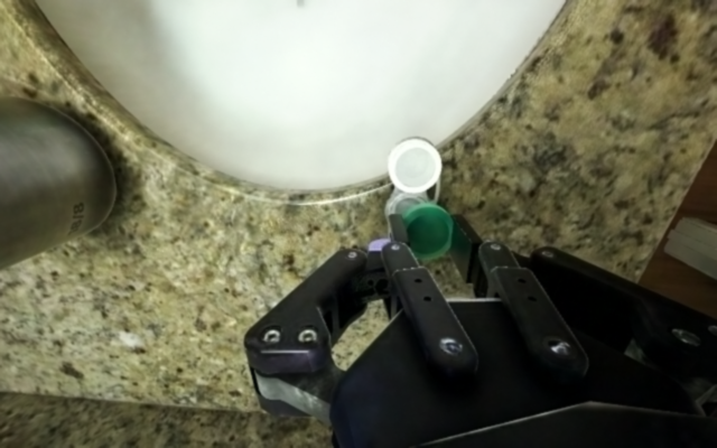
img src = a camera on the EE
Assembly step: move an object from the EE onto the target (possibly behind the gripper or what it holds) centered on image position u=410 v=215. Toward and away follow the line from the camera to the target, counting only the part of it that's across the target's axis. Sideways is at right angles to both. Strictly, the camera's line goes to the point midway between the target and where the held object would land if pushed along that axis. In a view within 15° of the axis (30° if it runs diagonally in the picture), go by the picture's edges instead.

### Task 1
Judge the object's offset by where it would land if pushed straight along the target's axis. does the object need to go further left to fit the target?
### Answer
yes

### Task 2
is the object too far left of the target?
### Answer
no

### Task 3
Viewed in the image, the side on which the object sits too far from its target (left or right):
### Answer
Right

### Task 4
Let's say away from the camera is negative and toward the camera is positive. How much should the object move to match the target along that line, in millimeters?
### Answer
+3 mm
